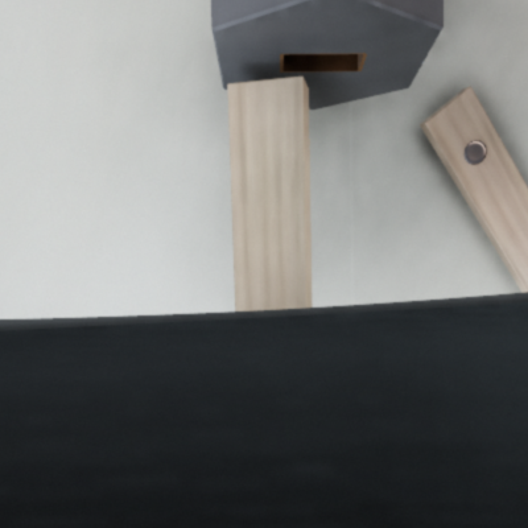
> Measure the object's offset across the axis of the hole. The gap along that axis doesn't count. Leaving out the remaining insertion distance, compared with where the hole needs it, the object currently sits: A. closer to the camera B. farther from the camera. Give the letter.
A
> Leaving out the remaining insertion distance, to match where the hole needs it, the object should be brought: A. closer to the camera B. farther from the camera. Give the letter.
B
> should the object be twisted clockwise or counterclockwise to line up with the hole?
clockwise
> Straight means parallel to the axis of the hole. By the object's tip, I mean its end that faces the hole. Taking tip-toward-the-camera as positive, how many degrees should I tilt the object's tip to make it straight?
-3 degrees
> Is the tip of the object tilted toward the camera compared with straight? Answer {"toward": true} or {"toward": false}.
{"toward": true}
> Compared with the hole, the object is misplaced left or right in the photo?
Left
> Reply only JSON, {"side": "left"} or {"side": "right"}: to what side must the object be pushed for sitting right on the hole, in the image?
{"side": "right"}
